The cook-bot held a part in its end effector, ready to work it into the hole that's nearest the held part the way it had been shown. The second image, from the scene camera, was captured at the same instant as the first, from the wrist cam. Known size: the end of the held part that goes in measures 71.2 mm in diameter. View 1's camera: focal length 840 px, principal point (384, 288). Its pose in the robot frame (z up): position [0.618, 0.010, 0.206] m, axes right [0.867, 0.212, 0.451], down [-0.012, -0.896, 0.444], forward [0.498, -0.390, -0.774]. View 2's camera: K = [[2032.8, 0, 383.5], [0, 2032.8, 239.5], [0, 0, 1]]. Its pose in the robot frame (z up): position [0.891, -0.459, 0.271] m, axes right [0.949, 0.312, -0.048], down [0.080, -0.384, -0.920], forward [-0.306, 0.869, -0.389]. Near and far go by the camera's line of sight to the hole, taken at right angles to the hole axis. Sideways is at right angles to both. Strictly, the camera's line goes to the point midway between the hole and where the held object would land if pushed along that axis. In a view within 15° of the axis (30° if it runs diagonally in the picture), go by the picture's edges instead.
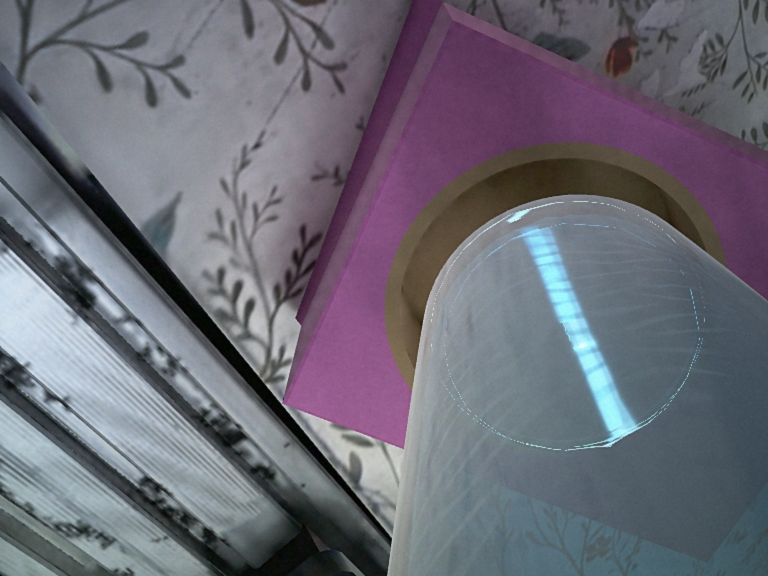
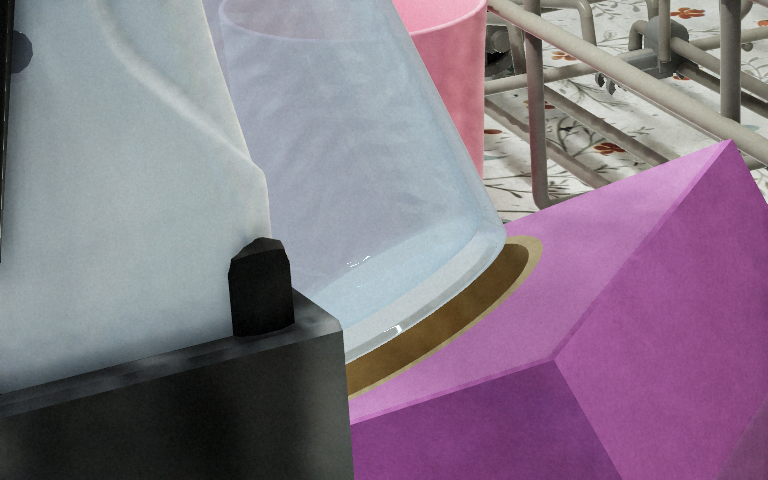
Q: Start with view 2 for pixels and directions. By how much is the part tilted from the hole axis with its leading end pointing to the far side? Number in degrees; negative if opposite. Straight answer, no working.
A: -1.2
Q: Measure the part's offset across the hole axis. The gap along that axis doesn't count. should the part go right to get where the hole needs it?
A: no
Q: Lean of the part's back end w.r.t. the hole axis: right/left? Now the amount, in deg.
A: left, 0.5°
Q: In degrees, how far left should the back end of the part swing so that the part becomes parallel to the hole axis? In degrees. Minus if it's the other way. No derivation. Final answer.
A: -0.5
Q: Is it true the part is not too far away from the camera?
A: Yes
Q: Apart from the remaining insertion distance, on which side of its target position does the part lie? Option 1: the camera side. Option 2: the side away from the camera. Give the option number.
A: 1
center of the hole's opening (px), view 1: (554, 310)
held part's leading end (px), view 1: (566, 331)
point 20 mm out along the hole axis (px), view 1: (570, 349)
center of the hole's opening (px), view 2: (387, 329)
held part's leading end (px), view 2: (381, 310)
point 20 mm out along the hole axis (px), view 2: (343, 255)
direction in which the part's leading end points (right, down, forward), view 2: [0.51, 0.84, 0.18]
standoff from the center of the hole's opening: 5.4 mm
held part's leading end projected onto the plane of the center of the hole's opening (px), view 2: (393, 330)
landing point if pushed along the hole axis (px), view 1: (562, 321)
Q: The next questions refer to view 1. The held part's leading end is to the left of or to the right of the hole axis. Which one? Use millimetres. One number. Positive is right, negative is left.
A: 0.6
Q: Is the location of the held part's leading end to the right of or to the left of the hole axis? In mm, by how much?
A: right, 0.6 mm
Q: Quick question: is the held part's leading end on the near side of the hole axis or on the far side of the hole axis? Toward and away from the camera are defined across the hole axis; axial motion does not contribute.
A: far side
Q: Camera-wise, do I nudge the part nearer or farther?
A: nearer
